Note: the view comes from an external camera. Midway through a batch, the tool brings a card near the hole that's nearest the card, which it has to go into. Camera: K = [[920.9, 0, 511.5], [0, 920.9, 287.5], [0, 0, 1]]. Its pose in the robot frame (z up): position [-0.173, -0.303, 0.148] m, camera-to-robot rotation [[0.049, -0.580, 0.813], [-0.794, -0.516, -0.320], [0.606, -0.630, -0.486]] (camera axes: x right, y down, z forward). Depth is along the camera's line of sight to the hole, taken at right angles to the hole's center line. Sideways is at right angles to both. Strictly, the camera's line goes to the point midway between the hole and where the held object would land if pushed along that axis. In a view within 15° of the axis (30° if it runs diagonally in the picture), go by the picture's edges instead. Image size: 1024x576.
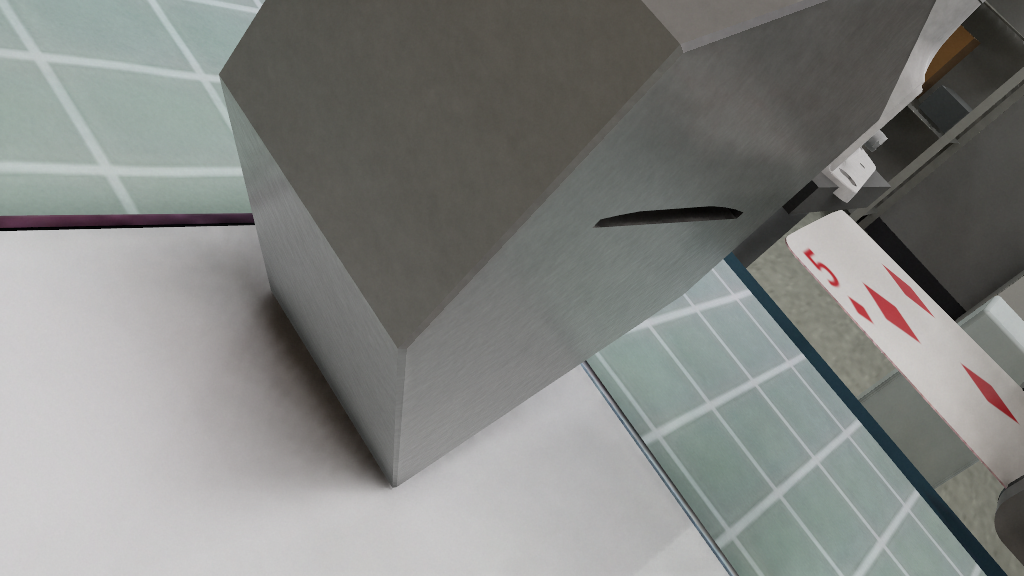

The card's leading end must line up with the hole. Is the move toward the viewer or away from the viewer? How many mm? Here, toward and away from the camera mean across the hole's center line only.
toward, 23 mm
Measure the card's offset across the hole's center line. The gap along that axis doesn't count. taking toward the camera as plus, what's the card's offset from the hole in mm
-23 mm
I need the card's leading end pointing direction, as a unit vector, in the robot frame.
[0.58, 0.81, -0.02]
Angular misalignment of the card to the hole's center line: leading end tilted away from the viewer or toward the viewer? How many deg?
toward, 6°
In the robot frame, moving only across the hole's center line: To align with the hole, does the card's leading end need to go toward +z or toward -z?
-z
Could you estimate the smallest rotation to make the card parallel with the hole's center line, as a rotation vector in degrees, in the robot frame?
[1, -1, -7]
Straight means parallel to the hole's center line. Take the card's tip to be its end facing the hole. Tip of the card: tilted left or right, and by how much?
Left by 3°
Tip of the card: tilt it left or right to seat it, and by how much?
Right by 3°
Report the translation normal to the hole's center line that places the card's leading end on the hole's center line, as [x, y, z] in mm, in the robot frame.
[-20.2, 18.3, -10.3]
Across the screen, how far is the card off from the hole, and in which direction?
17 mm to the right
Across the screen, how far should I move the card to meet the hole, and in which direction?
17 mm to the left
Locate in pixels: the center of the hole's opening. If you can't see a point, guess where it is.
(683, 214)
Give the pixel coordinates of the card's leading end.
(818, 220)
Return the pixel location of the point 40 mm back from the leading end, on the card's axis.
(974, 383)
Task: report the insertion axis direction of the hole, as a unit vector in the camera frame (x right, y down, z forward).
[-0.56, -0.77, 0.31]
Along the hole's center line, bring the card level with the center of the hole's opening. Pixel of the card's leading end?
(779, 176)
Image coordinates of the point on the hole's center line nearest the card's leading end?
(724, 264)
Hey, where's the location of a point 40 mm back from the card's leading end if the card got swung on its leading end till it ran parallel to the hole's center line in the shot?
(968, 391)
